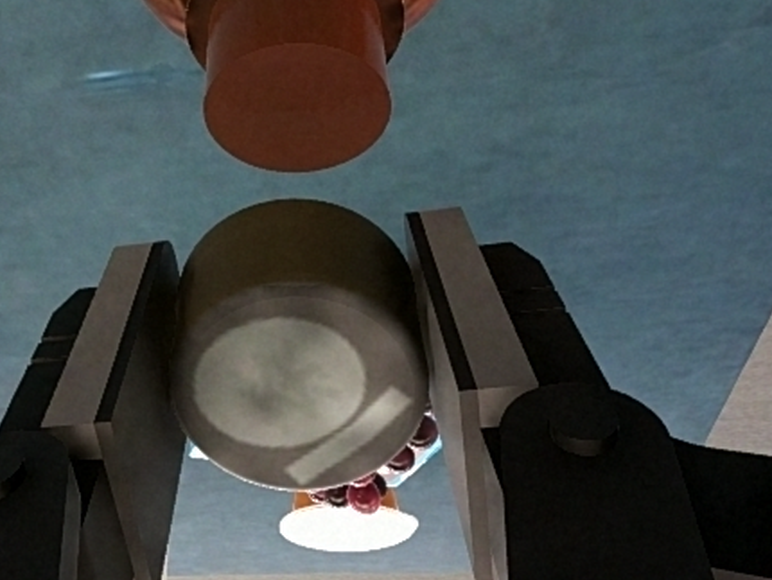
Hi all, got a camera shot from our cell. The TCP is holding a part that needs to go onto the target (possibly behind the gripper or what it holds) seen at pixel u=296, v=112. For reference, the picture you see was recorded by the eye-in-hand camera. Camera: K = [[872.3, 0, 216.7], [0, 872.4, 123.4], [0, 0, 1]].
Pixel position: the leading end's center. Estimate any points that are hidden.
(295, 303)

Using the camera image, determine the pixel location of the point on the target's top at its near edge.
(294, 42)

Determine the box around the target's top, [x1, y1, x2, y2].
[202, 42, 391, 173]

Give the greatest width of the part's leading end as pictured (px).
238

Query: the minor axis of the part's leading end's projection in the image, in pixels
202

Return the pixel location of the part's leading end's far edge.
(298, 400)

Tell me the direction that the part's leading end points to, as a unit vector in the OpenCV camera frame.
[0.07, -0.37, 0.93]

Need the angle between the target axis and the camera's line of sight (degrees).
46.4

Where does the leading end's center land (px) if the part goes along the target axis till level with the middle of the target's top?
(292, 180)

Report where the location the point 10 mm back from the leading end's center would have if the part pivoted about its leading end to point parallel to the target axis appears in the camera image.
(297, 375)

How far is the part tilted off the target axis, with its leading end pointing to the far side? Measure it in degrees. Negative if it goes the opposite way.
25.4

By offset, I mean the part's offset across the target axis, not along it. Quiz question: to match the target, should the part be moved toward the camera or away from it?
Toward it

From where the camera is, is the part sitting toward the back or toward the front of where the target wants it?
back
